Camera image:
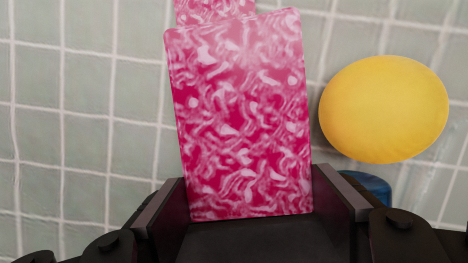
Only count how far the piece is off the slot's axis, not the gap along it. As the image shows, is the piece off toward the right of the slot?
Yes
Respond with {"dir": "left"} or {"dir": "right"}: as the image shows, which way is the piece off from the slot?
{"dir": "right"}
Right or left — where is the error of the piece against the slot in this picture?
Right
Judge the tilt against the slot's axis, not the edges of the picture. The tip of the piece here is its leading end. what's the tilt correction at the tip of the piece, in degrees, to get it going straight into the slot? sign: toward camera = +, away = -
-1.7°
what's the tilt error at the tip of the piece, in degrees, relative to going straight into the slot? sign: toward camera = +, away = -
+1.7°
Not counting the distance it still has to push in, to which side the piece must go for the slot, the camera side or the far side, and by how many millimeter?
To the far side, 6.5 mm.
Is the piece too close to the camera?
Yes.
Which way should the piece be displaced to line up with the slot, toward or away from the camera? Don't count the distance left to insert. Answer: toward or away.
away
